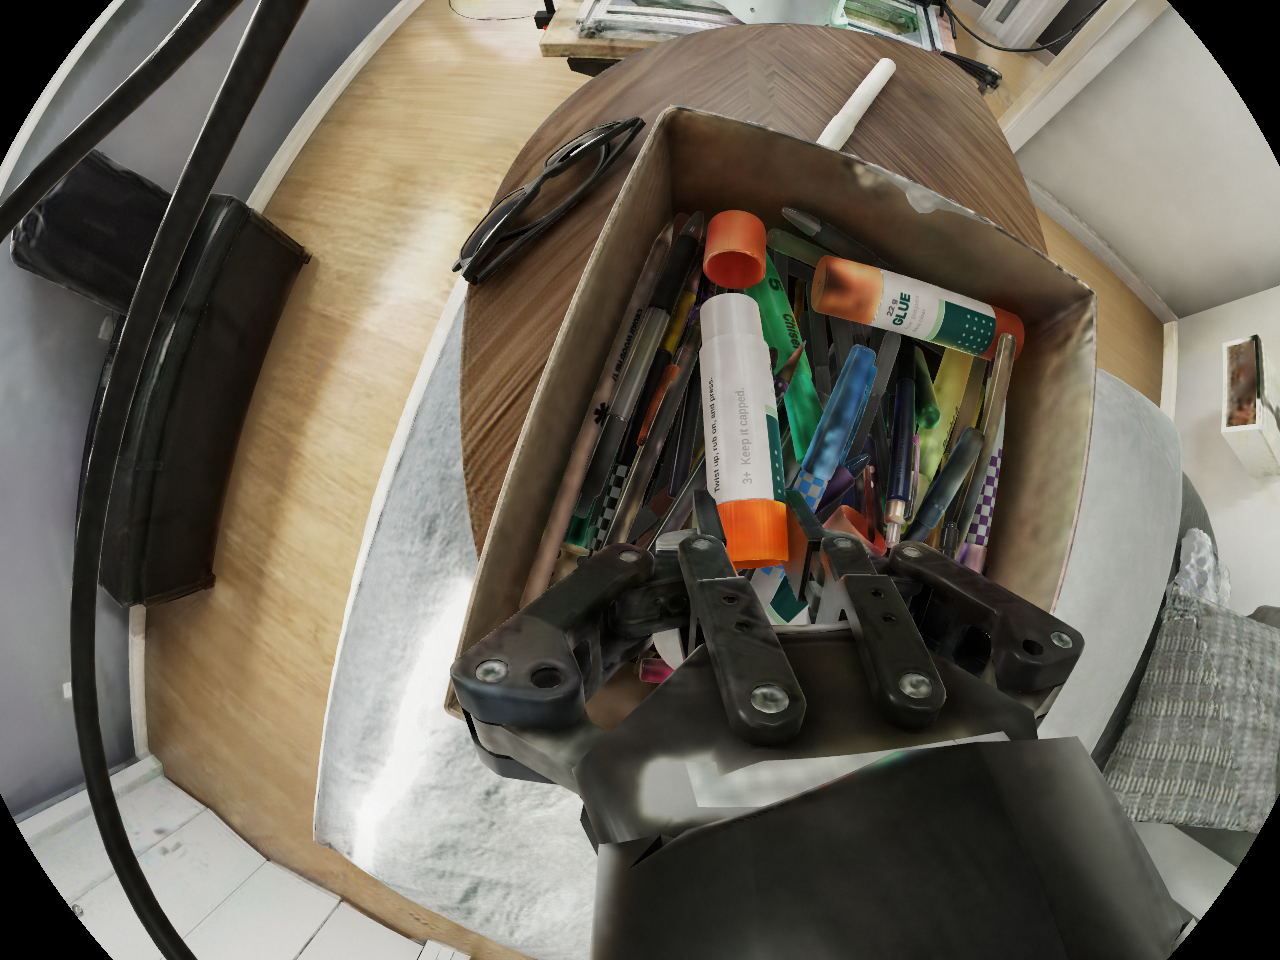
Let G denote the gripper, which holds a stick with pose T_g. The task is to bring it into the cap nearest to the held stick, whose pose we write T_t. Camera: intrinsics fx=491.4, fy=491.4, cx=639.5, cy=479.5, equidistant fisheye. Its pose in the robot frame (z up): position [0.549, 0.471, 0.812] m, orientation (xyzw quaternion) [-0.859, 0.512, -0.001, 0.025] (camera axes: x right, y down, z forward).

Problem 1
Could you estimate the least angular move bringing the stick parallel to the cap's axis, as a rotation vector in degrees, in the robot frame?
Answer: [-1, -2, -9]
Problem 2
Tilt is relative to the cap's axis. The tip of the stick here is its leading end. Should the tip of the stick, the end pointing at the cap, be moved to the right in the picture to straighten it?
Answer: Yes
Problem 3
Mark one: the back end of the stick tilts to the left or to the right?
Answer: right
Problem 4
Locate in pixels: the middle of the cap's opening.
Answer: [734, 270]
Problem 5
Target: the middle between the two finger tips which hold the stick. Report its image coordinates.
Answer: [744, 515]
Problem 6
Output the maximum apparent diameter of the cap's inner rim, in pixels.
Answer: 58 px
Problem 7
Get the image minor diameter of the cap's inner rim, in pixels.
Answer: 36 px
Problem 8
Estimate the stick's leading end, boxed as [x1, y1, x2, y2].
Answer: [700, 292, 758, 327]
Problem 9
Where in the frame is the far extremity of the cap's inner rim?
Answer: [733, 287]
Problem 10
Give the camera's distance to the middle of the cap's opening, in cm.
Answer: 21.2 cm
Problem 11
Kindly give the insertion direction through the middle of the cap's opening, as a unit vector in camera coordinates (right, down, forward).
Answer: [0.15, -0.95, 0.26]
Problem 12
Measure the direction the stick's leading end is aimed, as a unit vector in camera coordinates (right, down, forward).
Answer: [-0.01, -0.96, 0.29]
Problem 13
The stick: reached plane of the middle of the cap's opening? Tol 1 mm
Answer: no
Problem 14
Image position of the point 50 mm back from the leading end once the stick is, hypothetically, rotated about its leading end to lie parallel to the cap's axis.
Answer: [719, 426]
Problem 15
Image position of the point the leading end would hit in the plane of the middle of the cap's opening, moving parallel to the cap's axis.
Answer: [732, 270]
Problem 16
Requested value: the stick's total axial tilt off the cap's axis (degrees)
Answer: 9°
